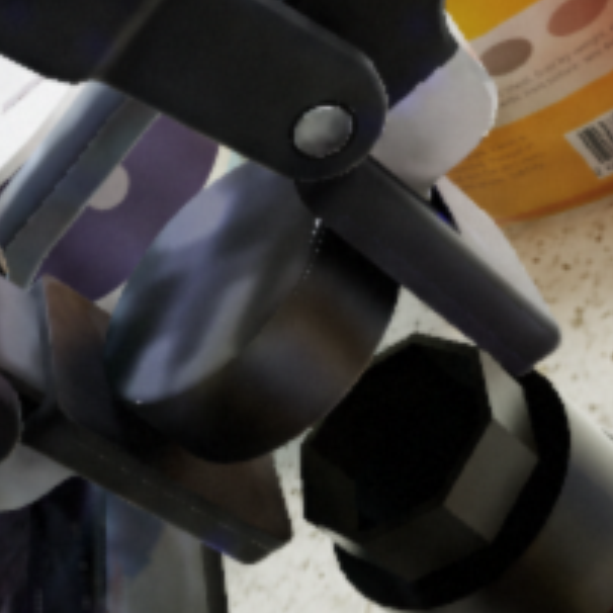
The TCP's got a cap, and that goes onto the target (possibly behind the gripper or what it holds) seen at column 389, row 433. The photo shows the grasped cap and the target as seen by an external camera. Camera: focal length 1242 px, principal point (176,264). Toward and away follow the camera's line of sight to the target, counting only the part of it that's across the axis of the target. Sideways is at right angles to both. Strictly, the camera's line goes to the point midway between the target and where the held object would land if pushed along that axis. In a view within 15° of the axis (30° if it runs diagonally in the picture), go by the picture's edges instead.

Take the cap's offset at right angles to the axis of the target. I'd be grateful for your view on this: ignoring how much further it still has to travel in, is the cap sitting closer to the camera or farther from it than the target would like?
farther
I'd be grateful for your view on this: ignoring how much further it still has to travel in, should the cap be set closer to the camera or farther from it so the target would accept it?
closer
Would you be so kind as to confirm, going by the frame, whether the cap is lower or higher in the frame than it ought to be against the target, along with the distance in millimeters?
Higher, 0.9 mm
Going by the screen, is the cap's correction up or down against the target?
The correction is down on the screen.
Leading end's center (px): (286,335)
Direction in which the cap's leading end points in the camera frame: [0.70, 0.57, 0.43]
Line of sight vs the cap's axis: 58.6°
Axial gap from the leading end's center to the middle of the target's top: 15.9 mm
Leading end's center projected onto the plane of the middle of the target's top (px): (376,411)
